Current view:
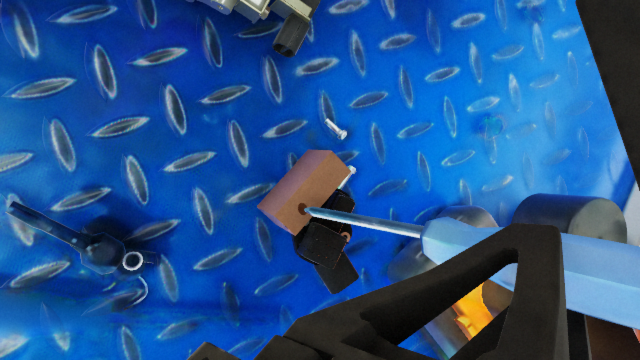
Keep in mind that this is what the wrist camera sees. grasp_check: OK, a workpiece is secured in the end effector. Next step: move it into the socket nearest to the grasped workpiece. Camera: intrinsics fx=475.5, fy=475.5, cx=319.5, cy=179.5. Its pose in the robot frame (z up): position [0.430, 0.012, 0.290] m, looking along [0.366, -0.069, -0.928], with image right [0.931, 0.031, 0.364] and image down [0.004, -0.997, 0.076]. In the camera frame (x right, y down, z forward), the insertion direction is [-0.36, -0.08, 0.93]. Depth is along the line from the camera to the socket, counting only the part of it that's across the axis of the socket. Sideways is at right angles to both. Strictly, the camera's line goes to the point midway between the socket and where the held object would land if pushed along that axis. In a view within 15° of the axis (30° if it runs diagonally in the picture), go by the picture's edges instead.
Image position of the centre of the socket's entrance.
[302, 209]
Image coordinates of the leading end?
[305, 209]
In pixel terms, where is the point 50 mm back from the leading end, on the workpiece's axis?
[362, 223]
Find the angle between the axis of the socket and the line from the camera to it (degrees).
20.9°
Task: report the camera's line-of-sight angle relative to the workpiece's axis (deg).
32.6°
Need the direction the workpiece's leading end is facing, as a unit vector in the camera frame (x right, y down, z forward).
[-0.55, -0.07, 0.83]
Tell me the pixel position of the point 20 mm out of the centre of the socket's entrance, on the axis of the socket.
[315, 214]
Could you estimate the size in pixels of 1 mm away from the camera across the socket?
1.7
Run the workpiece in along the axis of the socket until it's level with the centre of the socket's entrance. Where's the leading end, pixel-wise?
[302, 208]
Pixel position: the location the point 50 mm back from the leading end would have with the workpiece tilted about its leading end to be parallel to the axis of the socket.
[342, 224]
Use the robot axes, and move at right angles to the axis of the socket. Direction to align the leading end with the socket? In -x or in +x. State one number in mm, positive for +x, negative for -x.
0.1
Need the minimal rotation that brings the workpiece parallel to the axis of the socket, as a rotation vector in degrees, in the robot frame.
[0, -12, 0]
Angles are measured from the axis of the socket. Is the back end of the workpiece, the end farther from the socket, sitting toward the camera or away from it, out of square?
Away from it
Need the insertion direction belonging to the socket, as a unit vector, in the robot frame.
[0.00, 0.00, -1.00]
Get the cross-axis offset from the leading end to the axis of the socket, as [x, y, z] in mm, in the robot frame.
[0.1, -0.2, 0.0]
